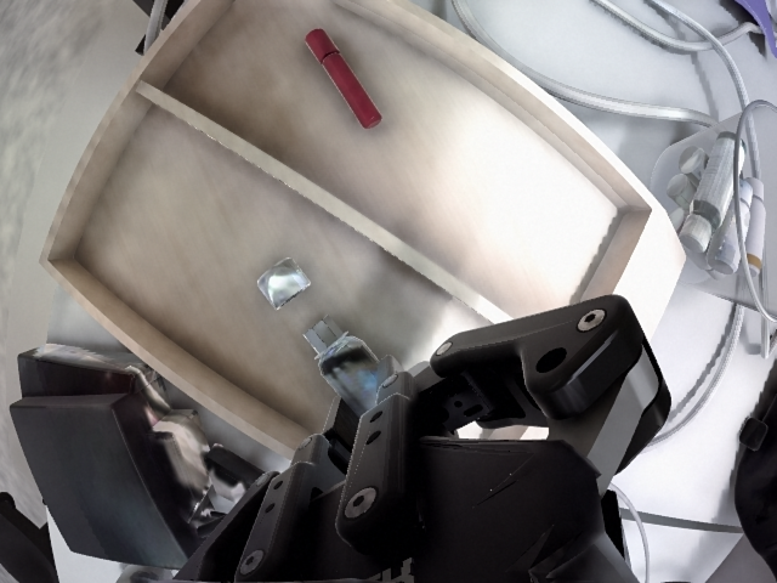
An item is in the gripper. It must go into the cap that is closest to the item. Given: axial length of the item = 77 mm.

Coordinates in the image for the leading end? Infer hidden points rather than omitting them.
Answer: [315, 324]
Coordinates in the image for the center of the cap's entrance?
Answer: [293, 296]
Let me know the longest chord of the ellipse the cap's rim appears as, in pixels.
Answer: 38 px
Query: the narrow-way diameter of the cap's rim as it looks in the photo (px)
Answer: 3 px
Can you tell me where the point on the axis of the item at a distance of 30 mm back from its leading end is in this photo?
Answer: [362, 381]
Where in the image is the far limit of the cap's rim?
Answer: [294, 297]
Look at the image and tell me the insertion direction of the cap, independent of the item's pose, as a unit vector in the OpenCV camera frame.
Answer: [-0.61, -0.79, -0.08]
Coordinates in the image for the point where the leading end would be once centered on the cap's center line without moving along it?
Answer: [315, 324]
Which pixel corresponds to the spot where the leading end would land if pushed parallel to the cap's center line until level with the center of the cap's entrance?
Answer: [293, 296]
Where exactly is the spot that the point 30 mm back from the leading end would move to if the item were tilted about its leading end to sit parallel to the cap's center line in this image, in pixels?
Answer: [362, 381]
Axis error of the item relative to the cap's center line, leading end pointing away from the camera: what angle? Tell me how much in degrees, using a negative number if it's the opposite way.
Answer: 1
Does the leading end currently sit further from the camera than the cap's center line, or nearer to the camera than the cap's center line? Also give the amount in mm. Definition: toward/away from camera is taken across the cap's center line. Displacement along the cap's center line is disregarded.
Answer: Unclear from this view: probably between 14.0 mm nearer and 15.0 mm further. A closer look or another angle would help.
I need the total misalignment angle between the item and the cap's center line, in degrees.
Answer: 1 degree
